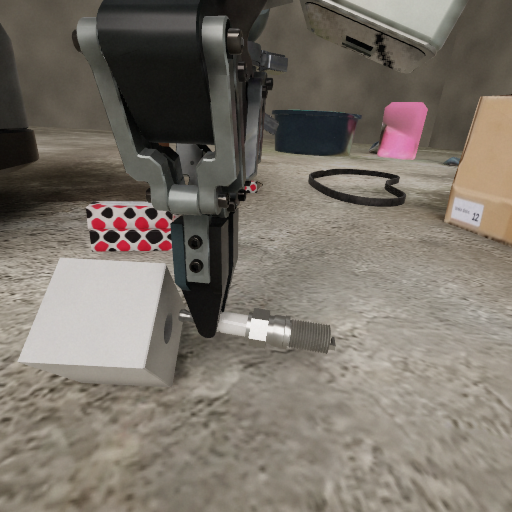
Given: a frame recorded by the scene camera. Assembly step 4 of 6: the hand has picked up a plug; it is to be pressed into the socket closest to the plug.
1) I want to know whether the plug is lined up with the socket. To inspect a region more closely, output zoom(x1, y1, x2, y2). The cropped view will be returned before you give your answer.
zoom(130, 250, 260, 380)
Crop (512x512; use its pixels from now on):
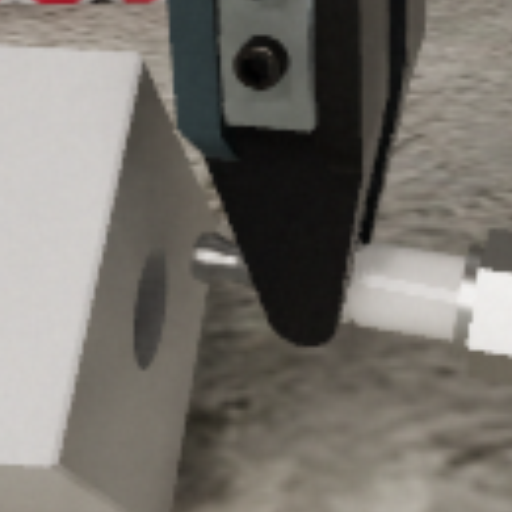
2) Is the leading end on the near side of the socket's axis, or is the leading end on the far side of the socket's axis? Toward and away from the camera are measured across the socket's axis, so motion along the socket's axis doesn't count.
Far side
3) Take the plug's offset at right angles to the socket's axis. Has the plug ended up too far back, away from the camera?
Yes
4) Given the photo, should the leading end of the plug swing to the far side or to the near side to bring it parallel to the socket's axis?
Near side
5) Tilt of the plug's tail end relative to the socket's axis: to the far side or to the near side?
Near side
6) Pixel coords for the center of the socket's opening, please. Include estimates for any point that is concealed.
[151, 306]
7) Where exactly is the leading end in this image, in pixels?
[198, 256]
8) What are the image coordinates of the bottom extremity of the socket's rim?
[144, 370]
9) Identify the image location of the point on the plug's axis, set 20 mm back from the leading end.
[352, 281]
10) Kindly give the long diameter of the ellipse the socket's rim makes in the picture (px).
126
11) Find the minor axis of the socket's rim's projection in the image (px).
30
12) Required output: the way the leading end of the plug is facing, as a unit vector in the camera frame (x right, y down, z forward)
[-0.99, -0.14, 0.09]
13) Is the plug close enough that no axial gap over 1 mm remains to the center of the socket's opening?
No
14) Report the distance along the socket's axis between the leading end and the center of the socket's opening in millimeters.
4 mm
